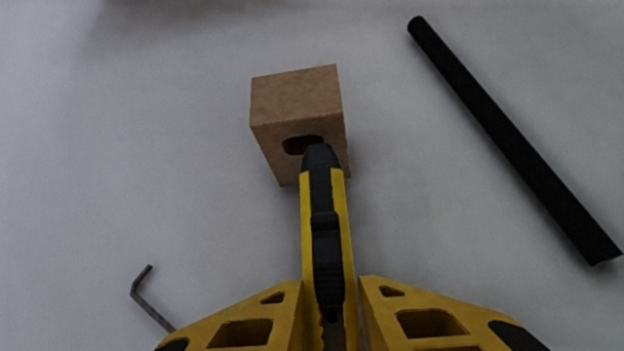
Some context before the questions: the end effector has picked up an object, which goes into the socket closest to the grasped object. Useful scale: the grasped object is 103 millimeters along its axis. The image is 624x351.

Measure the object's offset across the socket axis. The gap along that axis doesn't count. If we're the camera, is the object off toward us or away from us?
toward us
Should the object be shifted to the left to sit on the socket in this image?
Yes
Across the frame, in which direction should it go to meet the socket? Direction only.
left
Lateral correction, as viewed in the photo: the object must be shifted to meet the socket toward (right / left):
Left
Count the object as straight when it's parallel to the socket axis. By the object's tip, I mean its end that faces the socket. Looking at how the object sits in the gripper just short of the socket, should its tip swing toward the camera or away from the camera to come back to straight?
Its tip should swing 5° away from the camera.
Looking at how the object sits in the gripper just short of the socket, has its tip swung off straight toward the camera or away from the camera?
Its tip has swung 5° toward the camera.
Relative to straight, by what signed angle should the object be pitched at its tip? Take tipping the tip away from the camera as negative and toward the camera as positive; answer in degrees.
-5°
